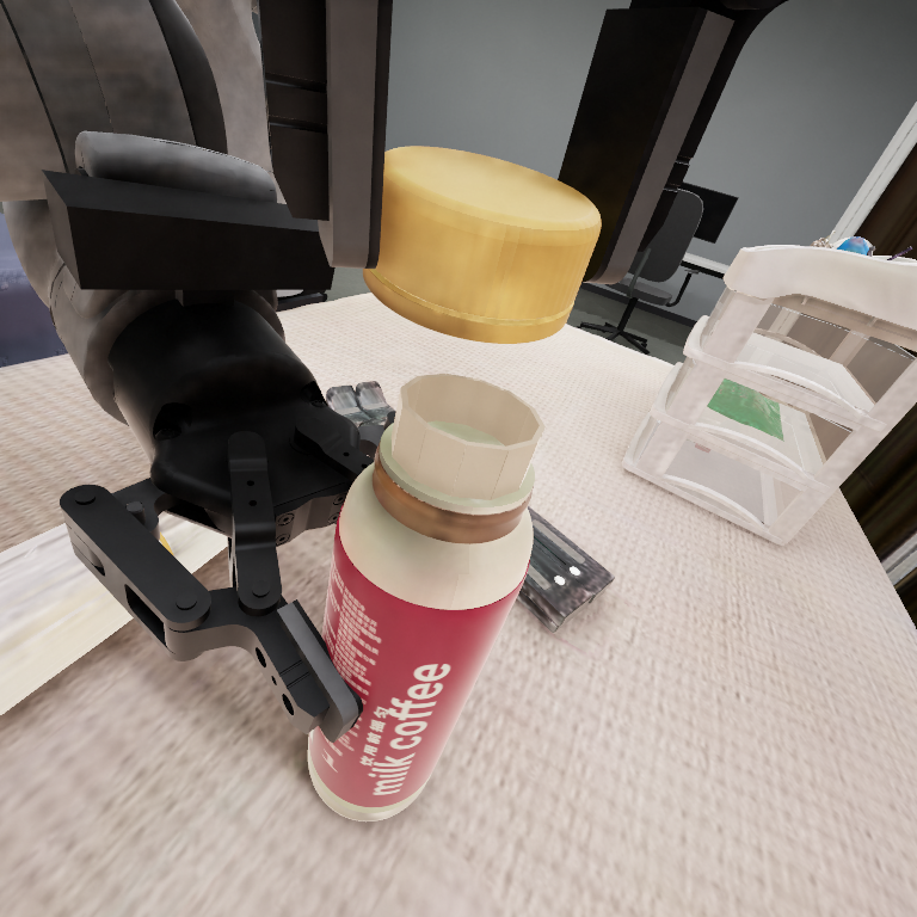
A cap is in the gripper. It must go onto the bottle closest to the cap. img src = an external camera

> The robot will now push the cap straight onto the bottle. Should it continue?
Not yet. Tilt the cap's top 11° away from the camera, pivoting on its bottom. Shift the cap 7.9 mm right and 2.2 mm away from the camera. Then slide it straight on.
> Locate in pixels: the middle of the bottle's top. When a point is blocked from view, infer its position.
(474, 407)
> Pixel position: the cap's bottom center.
(468, 287)
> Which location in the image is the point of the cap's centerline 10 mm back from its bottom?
(480, 233)
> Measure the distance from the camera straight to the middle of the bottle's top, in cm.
10.3 cm
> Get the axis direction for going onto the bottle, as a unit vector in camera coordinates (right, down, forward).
[-0.24, 0.80, 0.54]
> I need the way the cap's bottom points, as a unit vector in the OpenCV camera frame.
[-0.20, 0.69, 0.69]
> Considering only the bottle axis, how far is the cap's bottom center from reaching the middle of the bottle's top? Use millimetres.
25.3 mm
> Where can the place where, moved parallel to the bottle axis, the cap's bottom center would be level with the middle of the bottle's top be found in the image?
(439, 401)
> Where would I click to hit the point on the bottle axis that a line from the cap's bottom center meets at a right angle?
(507, 296)
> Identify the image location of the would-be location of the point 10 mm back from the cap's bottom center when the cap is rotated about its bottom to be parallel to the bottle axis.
(482, 231)
